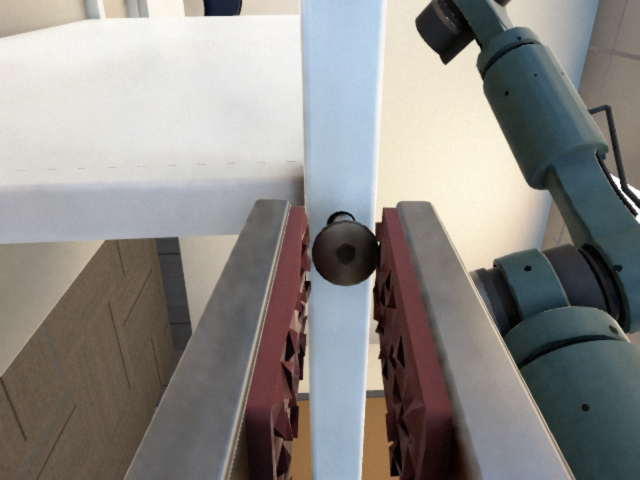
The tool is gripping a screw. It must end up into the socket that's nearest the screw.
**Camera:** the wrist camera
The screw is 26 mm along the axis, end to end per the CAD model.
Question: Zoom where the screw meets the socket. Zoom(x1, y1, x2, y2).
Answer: zoom(230, 100, 470, 340)
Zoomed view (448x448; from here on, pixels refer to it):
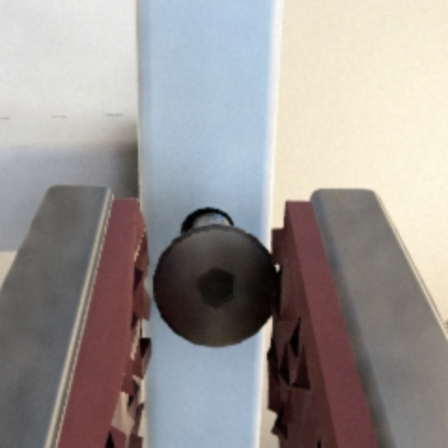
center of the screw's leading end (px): (211,233)
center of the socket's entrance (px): (207,232)
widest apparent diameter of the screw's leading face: 44 px
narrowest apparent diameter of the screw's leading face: 42 px
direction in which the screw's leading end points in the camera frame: [0.03, -0.20, 0.98]
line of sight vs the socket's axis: 28°
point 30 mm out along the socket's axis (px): (239,390)
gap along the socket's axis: 0.005 m
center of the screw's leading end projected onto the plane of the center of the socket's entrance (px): (206,212)
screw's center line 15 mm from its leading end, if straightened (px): (226,306)
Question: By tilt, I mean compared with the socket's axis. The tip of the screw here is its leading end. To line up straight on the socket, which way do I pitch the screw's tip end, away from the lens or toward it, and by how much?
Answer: Toward the lens, 18°
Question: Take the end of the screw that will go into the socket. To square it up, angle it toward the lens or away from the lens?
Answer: Toward the lens
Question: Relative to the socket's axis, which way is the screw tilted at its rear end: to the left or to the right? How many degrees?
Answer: 1° left
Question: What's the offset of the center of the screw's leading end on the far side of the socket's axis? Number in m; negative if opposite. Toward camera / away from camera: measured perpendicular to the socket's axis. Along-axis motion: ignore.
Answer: -0.003
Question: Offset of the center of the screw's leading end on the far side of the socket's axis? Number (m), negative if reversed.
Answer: -0.003
